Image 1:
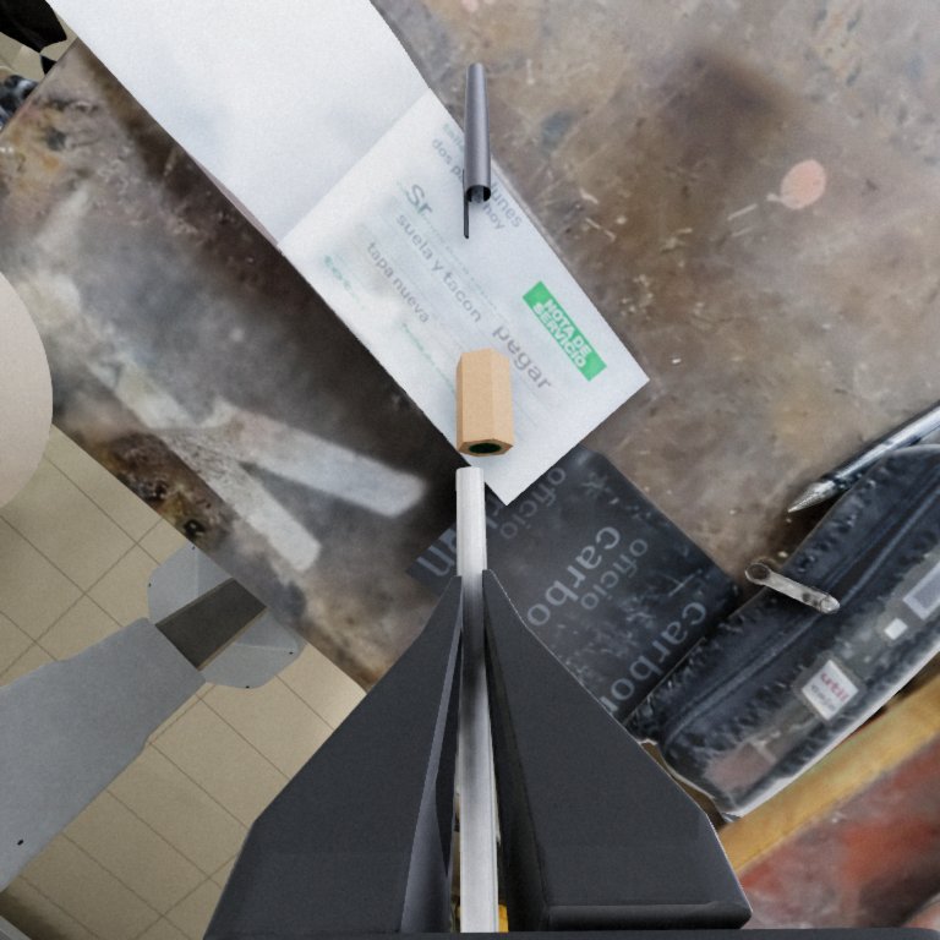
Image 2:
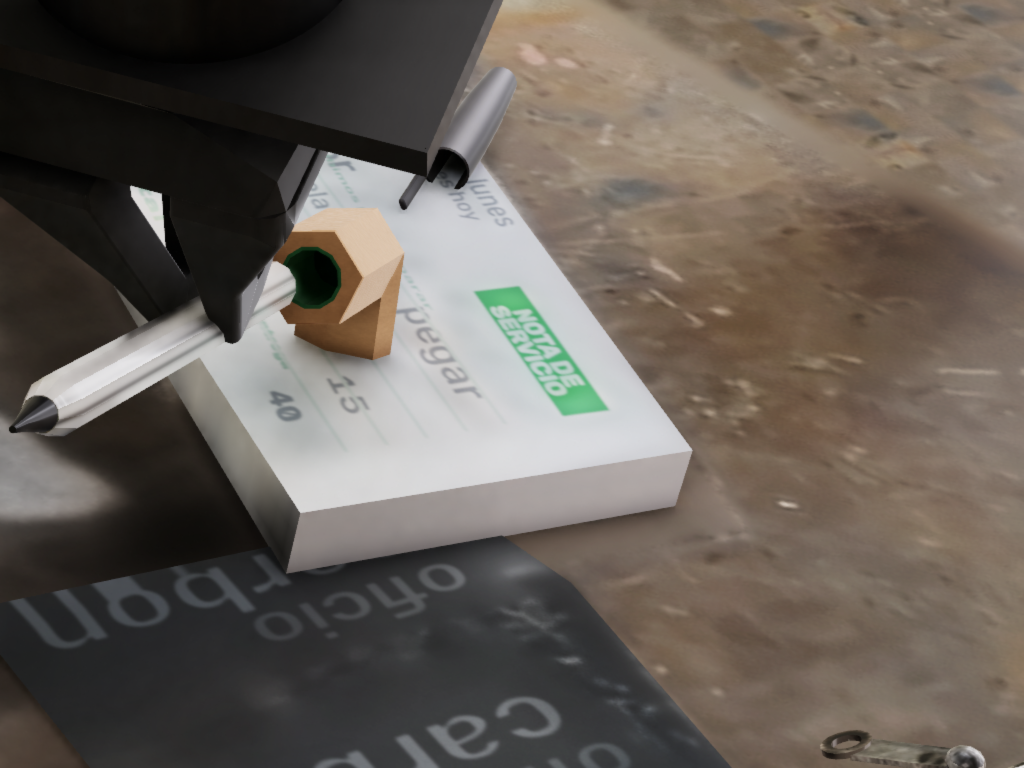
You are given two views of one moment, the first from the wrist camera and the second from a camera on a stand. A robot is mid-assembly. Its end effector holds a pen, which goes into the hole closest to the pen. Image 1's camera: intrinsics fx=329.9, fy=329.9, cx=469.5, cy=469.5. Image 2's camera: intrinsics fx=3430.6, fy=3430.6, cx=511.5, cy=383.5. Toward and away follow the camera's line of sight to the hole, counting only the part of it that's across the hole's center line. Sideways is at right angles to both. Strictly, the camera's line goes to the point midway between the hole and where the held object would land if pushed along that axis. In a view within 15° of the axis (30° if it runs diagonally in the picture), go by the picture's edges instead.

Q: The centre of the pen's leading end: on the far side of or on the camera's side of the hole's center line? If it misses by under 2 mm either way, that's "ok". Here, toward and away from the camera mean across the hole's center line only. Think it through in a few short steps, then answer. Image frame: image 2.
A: Image 2: leading end at [271, 286], hole at [310, 277]
Image 1: leading end at [469, 470], hole at [484, 448]
Let g be the gap along the axis, d the offset away from image 2's camera, and s the offset downward in image 2
s ≈ -2.4 mm
In image 2 it looks 7.6 mm out along the axis: 0.3 g + 0.95 d + 0.01 s = 7.6
In image 1 it looks 7.9 mm out along the axis: 0.95 g + 0.21 d + 0.24 s = 7.9
Solving: g = 7.7 mm, d = 5.6 mm
So: far side

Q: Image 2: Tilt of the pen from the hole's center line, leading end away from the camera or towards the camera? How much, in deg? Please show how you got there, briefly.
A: Leading end at [271, 286]
50 mm back along its center line: [199, 325]
If it were straight, that would be at [198, 327]
The difference has a component of 1.2 px towards the camera
At about 5.13 px/mm, that's 1.2 / 5.13 = 0.2 mm
Its back end leans asin(0.2 / 50) = 0° that way
So: 0°

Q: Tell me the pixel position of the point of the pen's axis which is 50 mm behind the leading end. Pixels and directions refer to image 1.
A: [473, 617]

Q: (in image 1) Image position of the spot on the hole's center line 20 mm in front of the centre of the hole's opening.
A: [486, 502]

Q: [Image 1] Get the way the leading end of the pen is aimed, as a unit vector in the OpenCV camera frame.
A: [-0.02, -0.96, 0.27]

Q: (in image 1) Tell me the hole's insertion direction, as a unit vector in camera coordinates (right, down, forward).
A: [-0.02, -0.96, 0.26]

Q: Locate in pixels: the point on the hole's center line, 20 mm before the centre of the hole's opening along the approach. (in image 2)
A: [284, 293]

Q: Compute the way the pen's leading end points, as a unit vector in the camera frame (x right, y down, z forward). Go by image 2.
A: [0.20, -0.17, 0.96]

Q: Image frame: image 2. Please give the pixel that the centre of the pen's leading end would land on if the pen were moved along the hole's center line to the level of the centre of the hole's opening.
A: [282, 280]

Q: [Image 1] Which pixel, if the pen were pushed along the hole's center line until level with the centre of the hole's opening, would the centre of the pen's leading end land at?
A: [469, 450]
